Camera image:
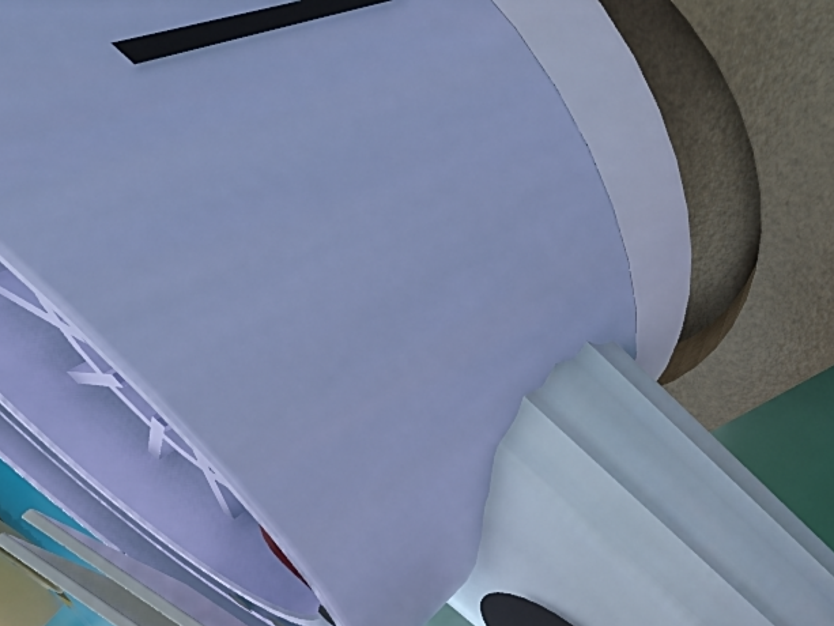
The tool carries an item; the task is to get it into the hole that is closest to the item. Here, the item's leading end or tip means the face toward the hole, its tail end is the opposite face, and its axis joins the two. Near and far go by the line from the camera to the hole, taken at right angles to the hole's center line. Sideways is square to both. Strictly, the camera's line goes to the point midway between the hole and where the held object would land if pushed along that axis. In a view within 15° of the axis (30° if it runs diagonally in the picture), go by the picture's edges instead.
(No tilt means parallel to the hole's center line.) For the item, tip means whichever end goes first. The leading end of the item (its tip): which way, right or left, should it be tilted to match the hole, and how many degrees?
Left, 11°
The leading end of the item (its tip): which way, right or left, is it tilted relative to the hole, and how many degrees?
Right, 11°
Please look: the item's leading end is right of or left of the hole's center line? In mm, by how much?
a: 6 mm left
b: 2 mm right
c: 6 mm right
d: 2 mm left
a
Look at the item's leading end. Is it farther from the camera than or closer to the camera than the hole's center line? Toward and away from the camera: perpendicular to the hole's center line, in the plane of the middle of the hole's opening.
Closer
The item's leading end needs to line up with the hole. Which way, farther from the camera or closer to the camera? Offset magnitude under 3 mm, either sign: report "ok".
Farther
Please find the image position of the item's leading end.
(484, 204)
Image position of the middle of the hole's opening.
(536, 216)
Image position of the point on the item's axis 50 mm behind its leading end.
(103, 418)
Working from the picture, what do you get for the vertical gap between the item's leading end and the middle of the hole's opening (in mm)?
14 mm
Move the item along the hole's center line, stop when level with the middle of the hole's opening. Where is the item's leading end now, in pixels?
(523, 164)
